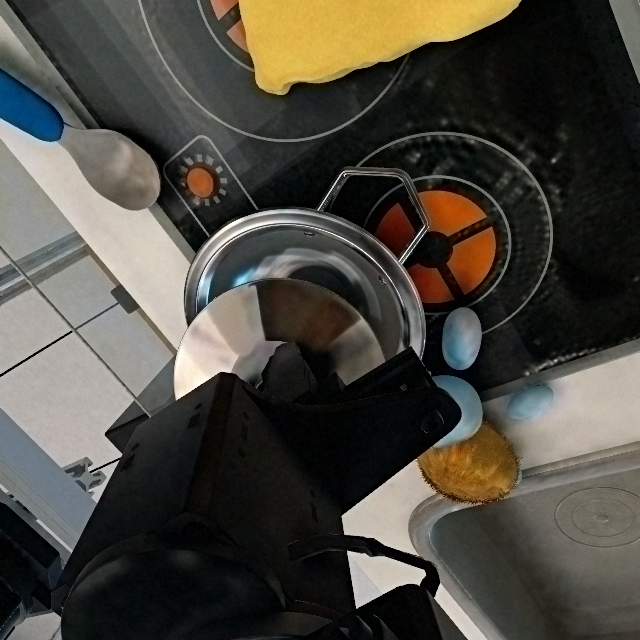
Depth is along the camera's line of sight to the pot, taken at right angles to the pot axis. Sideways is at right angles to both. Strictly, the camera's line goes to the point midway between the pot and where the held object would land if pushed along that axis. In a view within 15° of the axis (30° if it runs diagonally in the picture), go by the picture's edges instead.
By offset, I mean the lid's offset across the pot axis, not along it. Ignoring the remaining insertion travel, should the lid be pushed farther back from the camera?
No.
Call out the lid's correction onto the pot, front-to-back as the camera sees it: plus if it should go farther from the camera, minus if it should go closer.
-10 mm
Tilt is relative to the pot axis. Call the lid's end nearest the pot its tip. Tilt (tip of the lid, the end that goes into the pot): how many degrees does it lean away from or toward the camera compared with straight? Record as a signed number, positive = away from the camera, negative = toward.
23.4°
